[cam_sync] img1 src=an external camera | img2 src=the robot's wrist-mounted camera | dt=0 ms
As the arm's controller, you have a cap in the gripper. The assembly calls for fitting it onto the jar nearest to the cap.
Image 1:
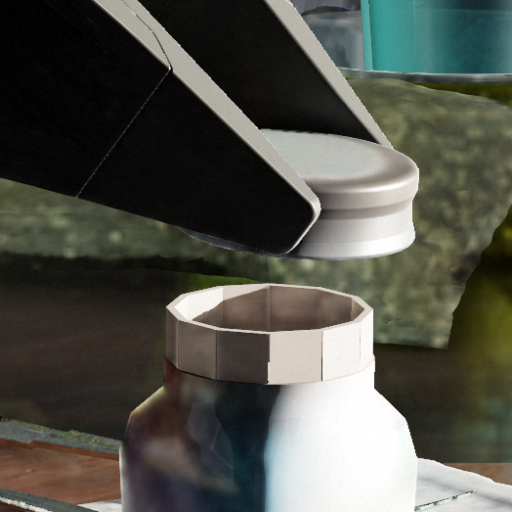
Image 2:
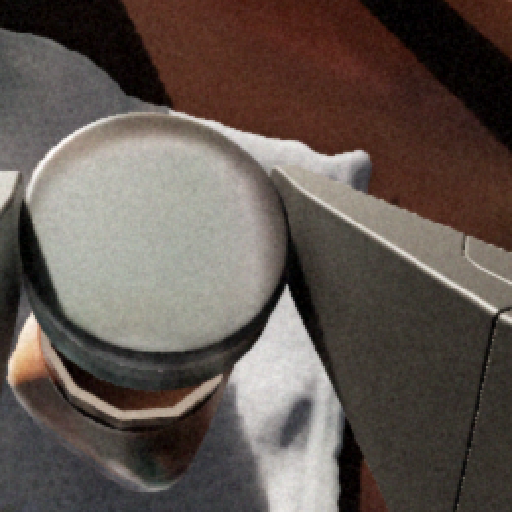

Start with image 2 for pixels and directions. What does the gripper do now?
Tilt the cap's tail end 4 degrees toward the viewer, pivoting on its lower end. Move the cap 4.6 mm toward the viewer. Then slide it straight on.
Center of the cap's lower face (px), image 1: [293, 228]
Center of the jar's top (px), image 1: [269, 307]
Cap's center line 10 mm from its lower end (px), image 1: [298, 172]
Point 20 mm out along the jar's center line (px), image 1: [271, 196]
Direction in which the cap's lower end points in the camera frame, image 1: [-0.09, 0.96, 0.25]
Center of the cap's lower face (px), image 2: [147, 255]
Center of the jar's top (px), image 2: [136, 310]
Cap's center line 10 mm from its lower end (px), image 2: [152, 227]
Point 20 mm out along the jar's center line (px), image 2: [145, 271]
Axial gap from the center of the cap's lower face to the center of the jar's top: 14.8 mm
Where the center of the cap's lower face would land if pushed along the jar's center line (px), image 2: [141, 285]
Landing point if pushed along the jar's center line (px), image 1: [292, 311]
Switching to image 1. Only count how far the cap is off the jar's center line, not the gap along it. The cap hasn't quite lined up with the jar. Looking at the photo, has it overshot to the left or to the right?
It has overshot to the right.
